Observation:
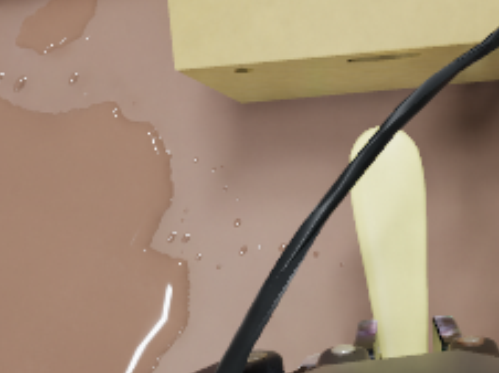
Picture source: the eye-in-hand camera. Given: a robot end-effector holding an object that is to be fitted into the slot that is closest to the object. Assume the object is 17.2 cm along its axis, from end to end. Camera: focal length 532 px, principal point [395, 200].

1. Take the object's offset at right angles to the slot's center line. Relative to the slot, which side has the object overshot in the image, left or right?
Left
